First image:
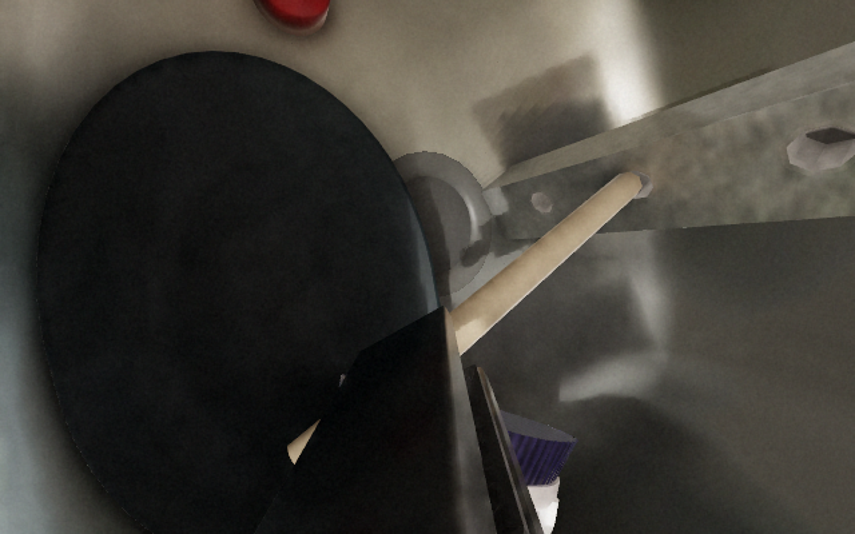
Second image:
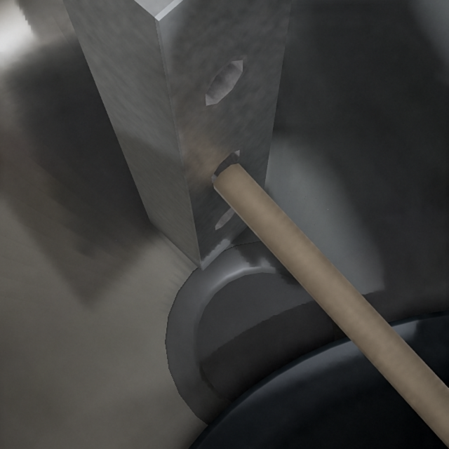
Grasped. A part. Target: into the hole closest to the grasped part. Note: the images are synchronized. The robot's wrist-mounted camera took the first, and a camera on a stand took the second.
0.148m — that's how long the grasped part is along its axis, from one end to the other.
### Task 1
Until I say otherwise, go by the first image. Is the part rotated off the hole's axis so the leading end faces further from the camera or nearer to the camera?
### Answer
Further

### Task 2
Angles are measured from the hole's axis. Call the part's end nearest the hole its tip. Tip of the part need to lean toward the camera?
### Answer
Yes

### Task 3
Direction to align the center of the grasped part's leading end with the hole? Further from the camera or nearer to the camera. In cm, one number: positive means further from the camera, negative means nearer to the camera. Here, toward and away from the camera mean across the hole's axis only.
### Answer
0.0
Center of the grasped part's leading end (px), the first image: (627, 184)
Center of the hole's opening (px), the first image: (634, 185)
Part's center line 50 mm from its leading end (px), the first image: (557, 245)
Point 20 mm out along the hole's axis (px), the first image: (609, 212)
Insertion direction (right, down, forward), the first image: [0.71, -0.62, 0.35]
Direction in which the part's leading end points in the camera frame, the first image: [0.74, -0.53, 0.42]
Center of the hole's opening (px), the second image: (225, 166)
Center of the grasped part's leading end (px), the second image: (226, 175)
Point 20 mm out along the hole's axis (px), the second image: (273, 208)
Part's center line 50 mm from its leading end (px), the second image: (336, 296)
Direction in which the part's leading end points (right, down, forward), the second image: [-0.64, -0.72, 0.28]
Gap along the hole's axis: 0.2 cm
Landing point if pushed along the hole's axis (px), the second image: (222, 172)
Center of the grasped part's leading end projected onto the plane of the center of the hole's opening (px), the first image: (629, 182)
